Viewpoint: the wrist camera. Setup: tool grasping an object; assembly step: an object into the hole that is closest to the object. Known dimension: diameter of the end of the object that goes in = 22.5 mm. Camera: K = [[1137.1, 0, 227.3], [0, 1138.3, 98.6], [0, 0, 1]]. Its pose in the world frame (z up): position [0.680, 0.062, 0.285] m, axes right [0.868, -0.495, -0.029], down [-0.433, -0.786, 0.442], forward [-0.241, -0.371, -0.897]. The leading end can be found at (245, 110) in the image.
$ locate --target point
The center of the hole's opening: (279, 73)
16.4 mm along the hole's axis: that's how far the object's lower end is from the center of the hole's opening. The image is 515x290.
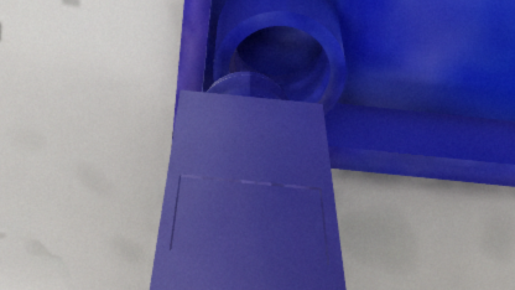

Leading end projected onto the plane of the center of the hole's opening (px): (246, 80)
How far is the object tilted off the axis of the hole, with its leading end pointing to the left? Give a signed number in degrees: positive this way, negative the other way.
0.3
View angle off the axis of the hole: 24.9°
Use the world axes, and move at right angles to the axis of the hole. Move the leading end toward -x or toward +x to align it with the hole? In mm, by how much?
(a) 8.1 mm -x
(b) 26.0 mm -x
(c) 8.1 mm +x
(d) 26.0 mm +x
c
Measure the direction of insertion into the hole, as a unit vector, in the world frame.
[0.00, 0.00, -1.00]
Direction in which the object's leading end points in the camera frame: [0.02, -0.41, 0.91]
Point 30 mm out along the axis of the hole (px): (281, 130)
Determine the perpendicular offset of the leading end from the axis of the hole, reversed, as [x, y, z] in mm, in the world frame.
[8.1, -2.1, 0.0]
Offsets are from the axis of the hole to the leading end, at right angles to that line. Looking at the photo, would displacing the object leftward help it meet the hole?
No
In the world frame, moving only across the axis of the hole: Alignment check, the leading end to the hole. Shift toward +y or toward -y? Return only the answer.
-y
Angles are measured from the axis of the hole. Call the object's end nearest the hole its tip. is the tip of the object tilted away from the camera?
yes
